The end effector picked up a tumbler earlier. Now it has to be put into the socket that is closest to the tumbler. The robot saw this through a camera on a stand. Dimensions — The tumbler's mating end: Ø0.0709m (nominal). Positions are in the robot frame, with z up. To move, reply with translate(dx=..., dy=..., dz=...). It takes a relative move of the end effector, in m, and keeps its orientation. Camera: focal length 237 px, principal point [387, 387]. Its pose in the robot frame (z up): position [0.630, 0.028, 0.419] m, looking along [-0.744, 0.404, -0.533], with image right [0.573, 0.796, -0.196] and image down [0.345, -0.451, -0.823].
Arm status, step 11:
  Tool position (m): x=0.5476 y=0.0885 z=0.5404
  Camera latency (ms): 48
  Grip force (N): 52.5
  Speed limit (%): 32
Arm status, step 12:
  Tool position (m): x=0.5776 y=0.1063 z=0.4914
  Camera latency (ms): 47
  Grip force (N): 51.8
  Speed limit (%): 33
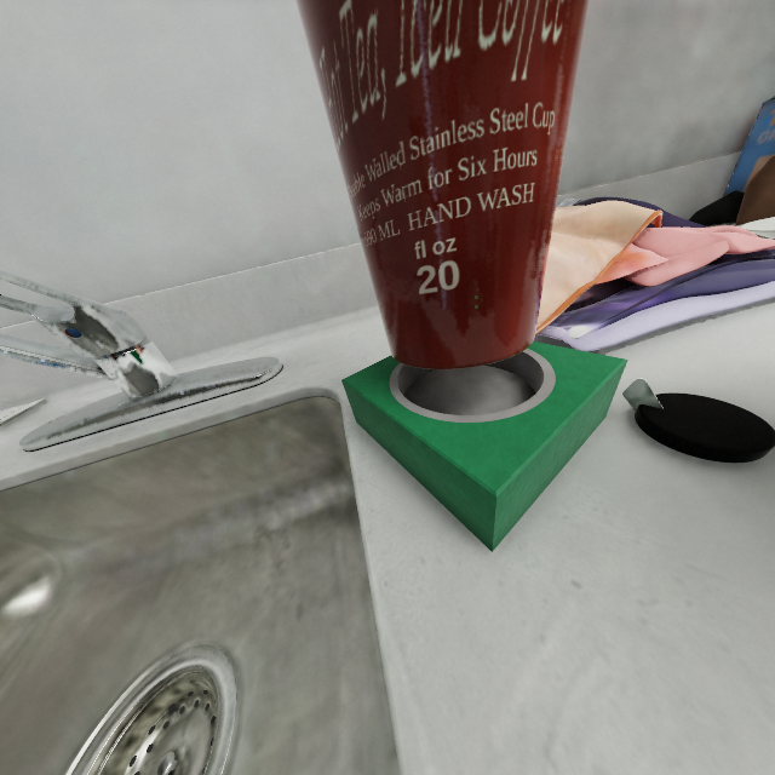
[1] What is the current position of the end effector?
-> x=0.5776 y=0.1063 z=0.4914

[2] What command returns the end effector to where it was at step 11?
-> translate(dx=-0.0300, dy=-0.0178, dz=0.0490)
